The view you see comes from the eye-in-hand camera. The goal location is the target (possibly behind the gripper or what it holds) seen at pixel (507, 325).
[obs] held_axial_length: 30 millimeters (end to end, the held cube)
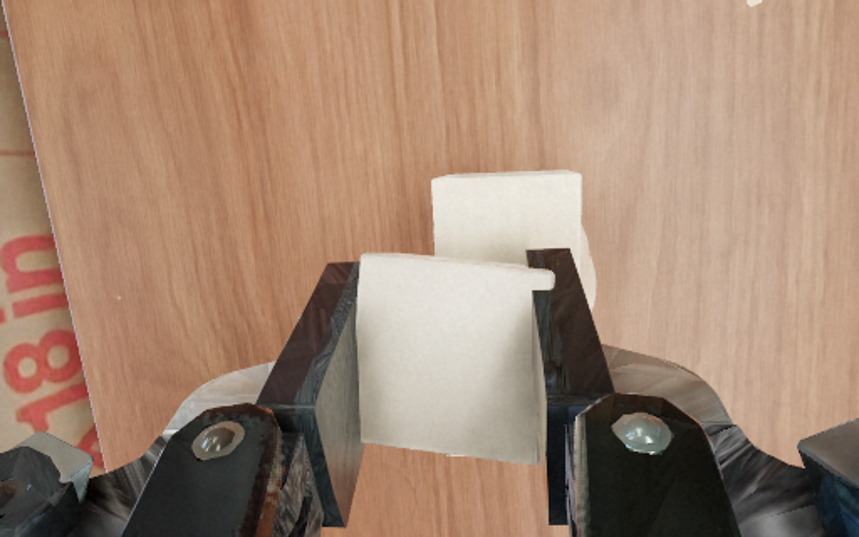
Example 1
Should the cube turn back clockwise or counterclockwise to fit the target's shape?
counterclockwise
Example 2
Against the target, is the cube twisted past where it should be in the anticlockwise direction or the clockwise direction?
clockwise
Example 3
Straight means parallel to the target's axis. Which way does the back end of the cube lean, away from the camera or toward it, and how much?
Toward the camera, 10.5 degrees.
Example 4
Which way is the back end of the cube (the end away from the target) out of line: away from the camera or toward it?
Toward it
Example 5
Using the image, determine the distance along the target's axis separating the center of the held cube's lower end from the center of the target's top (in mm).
4.6 mm
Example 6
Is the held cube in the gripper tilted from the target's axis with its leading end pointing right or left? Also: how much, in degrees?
Left, 0.1 deg
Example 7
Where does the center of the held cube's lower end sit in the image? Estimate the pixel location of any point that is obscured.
x=462, y=329
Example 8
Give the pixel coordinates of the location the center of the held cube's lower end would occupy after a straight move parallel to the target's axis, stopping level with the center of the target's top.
x=464, y=323
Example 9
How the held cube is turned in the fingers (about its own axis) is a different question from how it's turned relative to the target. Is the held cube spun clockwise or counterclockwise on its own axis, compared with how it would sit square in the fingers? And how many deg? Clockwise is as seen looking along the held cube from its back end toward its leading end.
Clockwise, 8.3 deg
